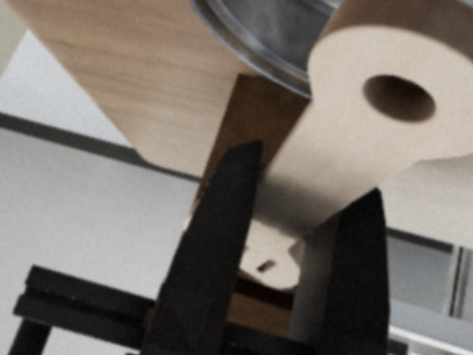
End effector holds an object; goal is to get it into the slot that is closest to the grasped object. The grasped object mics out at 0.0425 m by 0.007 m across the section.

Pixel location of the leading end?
(234, 254)
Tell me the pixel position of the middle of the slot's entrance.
(251, 285)
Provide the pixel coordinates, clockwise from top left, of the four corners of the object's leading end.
(196, 221), (280, 270), (272, 287), (186, 238)
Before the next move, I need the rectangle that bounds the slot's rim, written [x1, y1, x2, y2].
[192, 256, 309, 315]
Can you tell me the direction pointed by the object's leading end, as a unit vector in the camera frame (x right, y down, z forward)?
[-0.17, 0.37, 0.91]
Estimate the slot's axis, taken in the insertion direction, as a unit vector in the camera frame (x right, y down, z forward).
[-0.10, 0.34, 0.94]
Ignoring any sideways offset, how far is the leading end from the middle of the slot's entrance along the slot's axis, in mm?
Unclear from nearly end-on: roughly 0 to 9 mm. A look from the side would settle it.
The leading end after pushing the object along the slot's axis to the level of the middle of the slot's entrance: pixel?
(232, 255)
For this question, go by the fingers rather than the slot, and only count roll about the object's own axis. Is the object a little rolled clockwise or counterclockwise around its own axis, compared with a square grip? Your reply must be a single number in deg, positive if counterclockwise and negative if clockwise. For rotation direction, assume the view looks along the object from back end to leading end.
-13
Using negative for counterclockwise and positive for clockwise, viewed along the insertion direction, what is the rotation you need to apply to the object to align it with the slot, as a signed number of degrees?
-11°
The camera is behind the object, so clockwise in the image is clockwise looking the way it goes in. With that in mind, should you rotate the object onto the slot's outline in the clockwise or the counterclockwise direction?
Rotate it in the counterclockwise direction.
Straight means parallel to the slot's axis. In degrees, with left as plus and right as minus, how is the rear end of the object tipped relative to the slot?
-4°
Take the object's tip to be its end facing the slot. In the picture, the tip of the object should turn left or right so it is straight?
right
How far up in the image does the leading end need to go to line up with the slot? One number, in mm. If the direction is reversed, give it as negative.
-11
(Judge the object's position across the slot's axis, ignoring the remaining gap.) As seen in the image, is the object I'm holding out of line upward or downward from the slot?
upward
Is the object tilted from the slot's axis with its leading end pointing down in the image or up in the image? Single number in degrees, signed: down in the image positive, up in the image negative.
2
